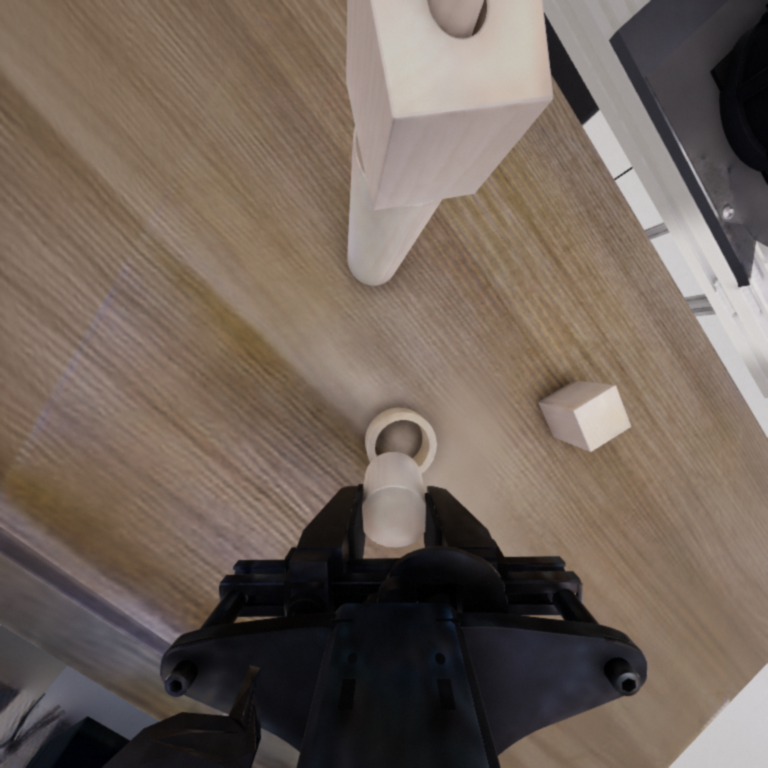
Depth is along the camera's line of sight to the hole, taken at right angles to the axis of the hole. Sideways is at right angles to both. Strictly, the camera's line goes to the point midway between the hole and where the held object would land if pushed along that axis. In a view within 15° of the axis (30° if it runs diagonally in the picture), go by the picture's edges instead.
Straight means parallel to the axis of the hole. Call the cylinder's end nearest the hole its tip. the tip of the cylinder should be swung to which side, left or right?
left
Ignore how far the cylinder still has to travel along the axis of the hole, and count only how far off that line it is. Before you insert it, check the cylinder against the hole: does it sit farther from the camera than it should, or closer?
Farther
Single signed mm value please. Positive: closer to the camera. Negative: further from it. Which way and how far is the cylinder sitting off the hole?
-5
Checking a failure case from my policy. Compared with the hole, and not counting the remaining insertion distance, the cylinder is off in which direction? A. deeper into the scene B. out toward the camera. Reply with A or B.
A
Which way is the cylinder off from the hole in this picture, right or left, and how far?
Left, 12 mm
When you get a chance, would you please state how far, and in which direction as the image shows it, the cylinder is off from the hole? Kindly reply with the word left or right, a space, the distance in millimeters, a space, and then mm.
left 12 mm
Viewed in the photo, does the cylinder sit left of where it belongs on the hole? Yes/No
Yes
